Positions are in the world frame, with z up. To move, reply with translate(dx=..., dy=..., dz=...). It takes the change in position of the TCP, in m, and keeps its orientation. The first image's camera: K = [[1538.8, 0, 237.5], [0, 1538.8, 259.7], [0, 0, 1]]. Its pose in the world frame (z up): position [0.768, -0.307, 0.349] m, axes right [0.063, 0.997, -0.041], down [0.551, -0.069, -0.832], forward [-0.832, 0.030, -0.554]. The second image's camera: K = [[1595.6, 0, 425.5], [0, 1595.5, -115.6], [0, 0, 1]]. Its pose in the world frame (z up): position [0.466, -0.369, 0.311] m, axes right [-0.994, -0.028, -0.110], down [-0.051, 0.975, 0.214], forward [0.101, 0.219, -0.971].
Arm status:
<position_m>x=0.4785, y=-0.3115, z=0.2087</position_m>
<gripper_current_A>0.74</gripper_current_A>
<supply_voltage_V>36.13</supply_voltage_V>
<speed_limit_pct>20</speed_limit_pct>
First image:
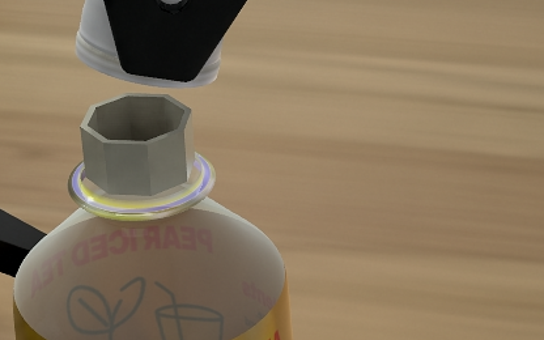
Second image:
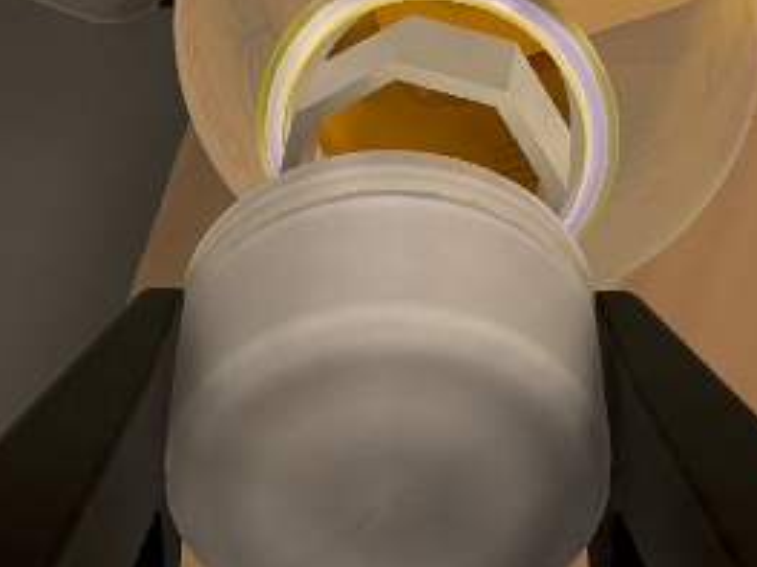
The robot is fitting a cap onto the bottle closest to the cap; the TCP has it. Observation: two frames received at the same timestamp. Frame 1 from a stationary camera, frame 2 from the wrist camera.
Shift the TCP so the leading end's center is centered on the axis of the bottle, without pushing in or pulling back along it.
translate(dx=-0.0004, dy=-0.0032, dz=0.0000)
